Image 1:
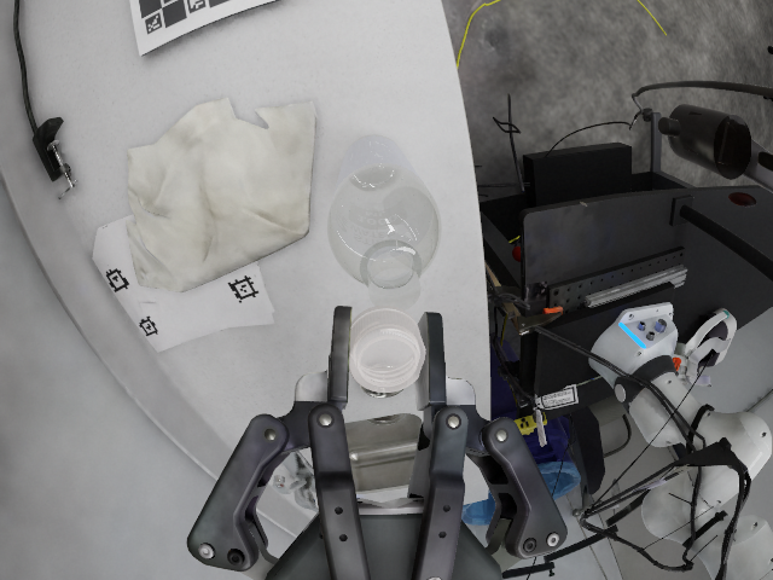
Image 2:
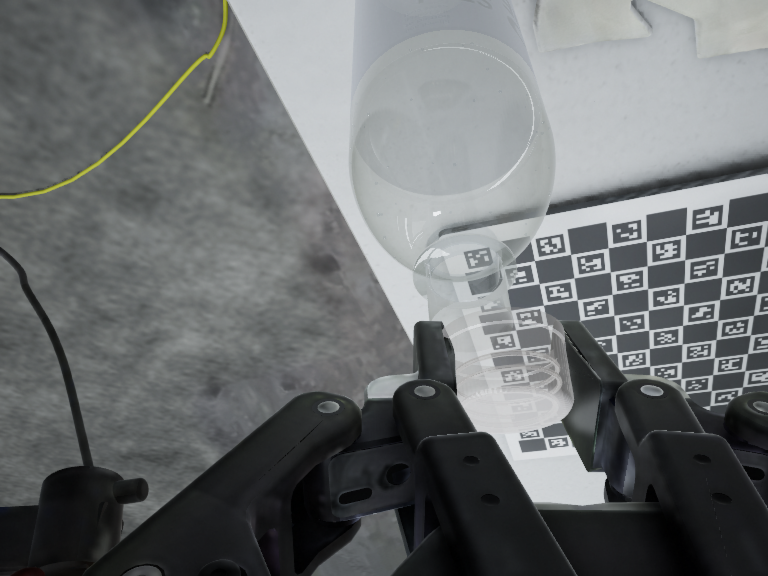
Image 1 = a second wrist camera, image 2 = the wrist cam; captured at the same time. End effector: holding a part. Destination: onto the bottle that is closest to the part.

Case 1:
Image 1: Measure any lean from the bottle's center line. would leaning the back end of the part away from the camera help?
yes
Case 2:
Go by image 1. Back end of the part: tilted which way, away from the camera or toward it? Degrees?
Toward the camera, 10°
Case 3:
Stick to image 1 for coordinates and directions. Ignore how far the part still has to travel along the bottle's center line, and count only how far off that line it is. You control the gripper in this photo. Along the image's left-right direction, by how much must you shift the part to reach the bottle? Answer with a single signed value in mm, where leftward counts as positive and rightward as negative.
-7.4 mm
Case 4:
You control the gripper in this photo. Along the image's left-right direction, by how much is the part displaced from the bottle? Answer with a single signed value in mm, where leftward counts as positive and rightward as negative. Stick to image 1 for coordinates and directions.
+7.4 mm
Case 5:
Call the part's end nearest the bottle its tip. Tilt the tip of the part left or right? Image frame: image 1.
Right
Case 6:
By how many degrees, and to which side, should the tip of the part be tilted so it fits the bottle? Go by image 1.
3° to the right
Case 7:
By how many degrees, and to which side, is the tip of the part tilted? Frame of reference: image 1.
3° to the left
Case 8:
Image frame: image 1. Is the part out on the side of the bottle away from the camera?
Yes
